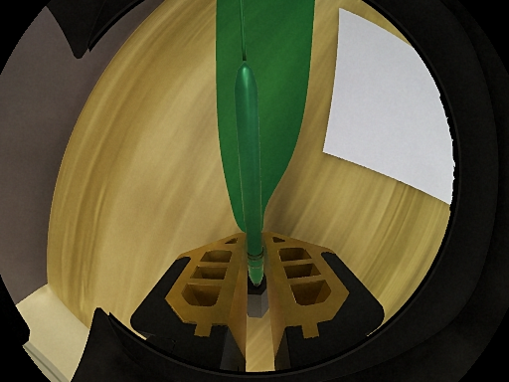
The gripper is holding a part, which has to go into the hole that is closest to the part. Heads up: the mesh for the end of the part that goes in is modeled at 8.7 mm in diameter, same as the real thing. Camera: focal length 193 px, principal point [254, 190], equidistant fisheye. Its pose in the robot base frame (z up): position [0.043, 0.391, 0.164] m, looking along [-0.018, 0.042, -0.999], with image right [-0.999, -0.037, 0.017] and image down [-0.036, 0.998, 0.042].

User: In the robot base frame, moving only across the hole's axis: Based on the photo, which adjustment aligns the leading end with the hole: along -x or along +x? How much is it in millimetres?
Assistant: 2.0 mm +x

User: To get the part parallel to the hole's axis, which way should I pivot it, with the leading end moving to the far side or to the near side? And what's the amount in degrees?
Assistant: 1 deg to the near side

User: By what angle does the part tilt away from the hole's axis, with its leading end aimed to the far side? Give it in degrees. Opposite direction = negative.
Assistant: 1

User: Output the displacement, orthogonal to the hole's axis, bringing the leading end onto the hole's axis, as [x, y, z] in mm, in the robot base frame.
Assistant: [2.0, -1.6, -2.9]

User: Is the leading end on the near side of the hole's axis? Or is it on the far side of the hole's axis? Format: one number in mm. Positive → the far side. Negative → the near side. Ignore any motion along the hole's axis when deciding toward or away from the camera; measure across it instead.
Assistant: -3.4

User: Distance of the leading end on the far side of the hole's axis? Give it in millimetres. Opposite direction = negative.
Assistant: -3.4

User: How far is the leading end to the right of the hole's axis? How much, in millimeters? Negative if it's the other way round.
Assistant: 1.8

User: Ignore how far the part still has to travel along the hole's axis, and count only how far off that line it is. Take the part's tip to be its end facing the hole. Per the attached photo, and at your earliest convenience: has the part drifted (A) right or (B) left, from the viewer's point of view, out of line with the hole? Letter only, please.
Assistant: A

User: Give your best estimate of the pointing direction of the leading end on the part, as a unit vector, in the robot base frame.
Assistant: [-0.08, 0.85, -0.53]

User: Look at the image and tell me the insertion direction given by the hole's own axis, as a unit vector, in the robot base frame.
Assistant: [-0.08, 0.85, -0.52]
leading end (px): [256, 285]
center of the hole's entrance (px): [254, 282]
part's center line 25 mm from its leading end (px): [255, 266]
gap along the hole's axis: 1.3 mm
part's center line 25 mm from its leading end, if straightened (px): [255, 265]
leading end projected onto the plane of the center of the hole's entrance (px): [257, 286]
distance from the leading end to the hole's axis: 3.8 mm
